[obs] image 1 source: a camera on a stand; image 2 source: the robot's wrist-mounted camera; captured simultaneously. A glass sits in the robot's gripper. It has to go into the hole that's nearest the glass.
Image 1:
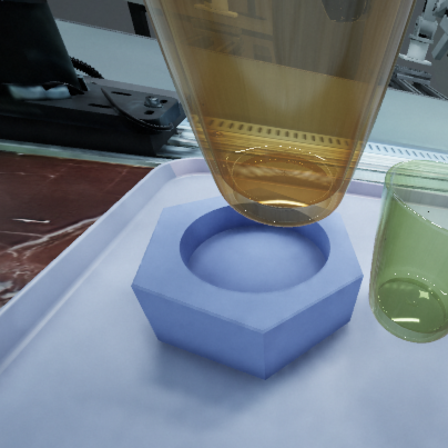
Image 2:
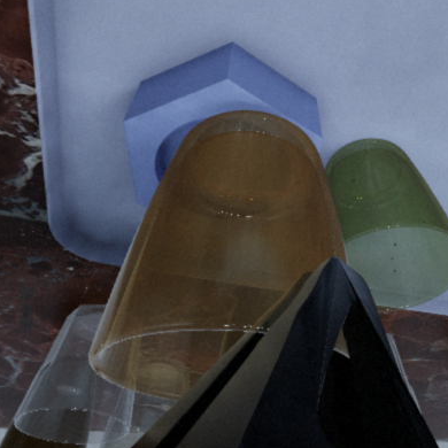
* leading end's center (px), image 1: (284, 189)
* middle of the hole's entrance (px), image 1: (260, 240)
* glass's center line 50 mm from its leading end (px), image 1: (284, 83)
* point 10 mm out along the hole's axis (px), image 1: (260, 223)
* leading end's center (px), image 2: (250, 159)
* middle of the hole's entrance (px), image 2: (224, 173)
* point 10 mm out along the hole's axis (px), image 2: (222, 187)
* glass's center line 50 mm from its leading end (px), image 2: (241, 256)
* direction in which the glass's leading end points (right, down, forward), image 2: [0.01, -0.77, 0.64]
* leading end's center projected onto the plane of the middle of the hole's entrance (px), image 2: (251, 139)
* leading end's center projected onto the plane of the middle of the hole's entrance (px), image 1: (283, 214)
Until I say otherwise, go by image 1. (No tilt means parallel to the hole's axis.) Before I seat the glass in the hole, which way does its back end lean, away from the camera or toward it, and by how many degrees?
Toward the camera, by 7.5 degrees.
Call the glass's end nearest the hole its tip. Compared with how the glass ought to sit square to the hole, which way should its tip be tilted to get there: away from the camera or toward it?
Toward it
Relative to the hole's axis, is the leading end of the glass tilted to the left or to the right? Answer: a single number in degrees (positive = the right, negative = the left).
1.2
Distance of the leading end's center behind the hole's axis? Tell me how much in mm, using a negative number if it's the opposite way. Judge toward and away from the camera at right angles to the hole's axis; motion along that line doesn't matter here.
23.9
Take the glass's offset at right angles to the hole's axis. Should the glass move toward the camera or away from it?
toward
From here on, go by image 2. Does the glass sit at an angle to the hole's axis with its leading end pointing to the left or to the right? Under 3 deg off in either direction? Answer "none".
none
